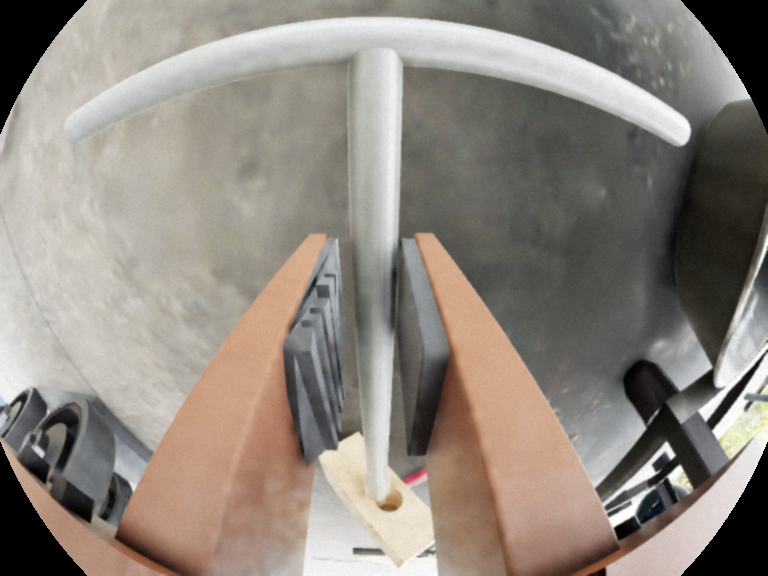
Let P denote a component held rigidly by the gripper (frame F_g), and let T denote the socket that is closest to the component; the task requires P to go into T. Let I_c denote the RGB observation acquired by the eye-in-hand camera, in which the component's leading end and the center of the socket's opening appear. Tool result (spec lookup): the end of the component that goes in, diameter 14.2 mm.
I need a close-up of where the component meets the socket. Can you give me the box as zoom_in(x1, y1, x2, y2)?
zoom_in(350, 430, 450, 530)
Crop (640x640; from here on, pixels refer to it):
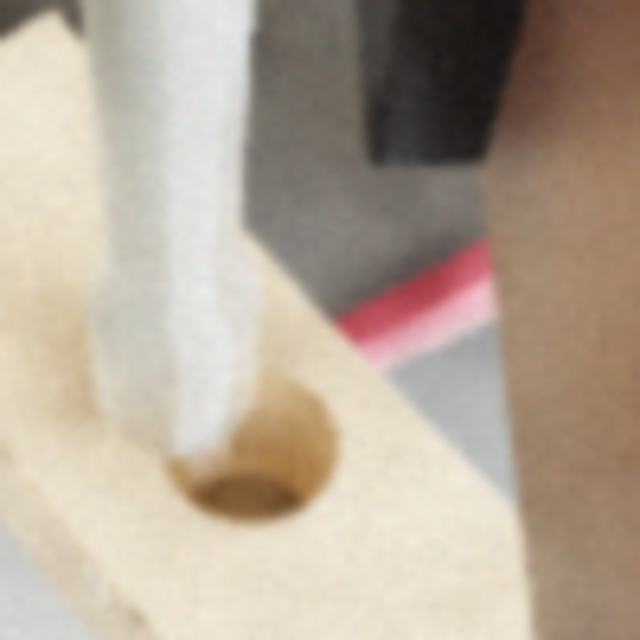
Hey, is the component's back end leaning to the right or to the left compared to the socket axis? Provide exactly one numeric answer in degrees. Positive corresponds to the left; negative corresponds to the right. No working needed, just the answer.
0
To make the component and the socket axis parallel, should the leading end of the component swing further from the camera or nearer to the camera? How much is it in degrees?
2 deg nearer
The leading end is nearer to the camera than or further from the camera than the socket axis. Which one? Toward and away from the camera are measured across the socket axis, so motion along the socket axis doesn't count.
Further
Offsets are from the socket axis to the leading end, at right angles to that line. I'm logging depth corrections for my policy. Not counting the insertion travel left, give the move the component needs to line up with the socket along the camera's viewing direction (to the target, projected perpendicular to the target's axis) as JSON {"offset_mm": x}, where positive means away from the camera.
{"offset_mm": -4}
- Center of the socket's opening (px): (250, 445)
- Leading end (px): (174, 387)
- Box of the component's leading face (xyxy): [98, 321, 251, 455]
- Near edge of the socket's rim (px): (250, 524)
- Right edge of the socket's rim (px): (340, 444)
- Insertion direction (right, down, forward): [-0.01, 0.87, 0.49]
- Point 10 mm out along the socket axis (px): (253, 413)
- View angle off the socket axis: 18 deg
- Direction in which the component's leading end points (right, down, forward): [-0.01, 0.86, 0.52]
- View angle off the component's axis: 18 deg
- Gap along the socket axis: 5 mm
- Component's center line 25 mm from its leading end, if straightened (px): (170, 291)
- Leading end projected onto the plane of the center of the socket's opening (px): (175, 403)
